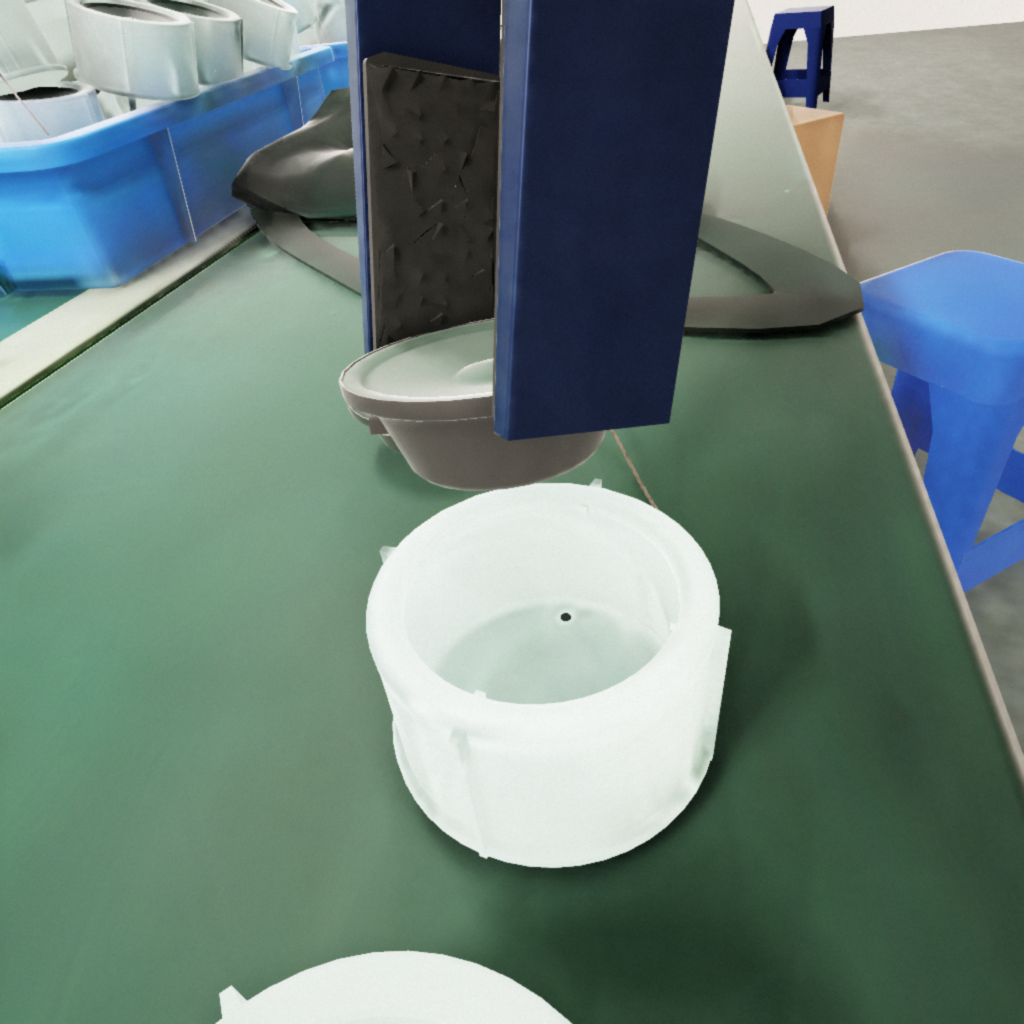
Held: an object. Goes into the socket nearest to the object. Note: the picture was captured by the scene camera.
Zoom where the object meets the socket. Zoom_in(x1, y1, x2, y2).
zoom_in(240, 280, 800, 840)
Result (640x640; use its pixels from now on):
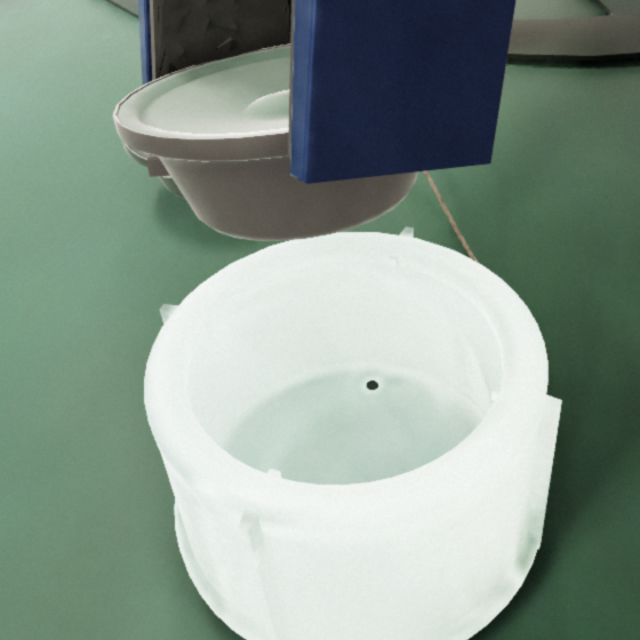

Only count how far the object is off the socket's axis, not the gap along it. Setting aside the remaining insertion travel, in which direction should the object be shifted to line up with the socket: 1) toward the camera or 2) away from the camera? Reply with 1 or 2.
1

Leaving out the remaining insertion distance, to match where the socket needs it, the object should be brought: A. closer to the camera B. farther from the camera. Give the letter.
A

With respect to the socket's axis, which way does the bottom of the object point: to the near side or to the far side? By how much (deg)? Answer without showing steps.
Near side, 12 degrees

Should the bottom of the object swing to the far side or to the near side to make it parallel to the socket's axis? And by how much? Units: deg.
Far side, 12 degrees

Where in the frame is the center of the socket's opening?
(341, 349)

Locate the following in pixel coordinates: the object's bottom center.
(306, 201)

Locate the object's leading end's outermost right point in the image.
(410, 186)

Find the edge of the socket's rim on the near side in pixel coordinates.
(358, 482)

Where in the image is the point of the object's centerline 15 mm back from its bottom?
(291, 109)

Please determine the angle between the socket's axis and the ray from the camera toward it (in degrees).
45 degrees

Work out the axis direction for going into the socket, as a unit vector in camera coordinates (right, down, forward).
[0.10, 0.77, 0.63]

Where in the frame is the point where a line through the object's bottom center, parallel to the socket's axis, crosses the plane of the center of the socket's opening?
(316, 287)
